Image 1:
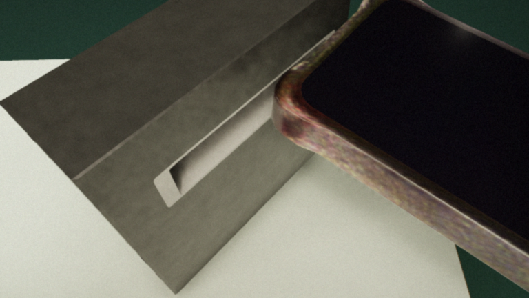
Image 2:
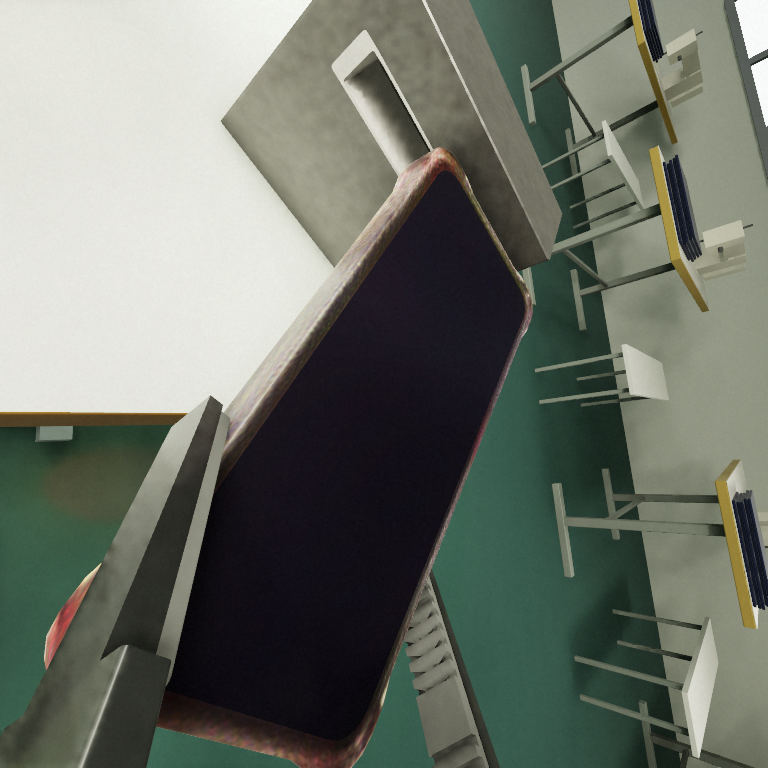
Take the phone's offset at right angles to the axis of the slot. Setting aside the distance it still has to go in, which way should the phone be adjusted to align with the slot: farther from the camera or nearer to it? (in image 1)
Nearer

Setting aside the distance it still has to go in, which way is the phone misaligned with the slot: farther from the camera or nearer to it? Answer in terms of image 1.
Farther

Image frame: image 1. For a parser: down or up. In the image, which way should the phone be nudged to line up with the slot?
down

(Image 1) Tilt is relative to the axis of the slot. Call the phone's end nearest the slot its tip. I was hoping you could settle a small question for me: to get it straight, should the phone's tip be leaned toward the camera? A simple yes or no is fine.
No

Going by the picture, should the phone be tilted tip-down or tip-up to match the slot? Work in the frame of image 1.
tip-down

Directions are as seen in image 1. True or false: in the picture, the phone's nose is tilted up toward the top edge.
True
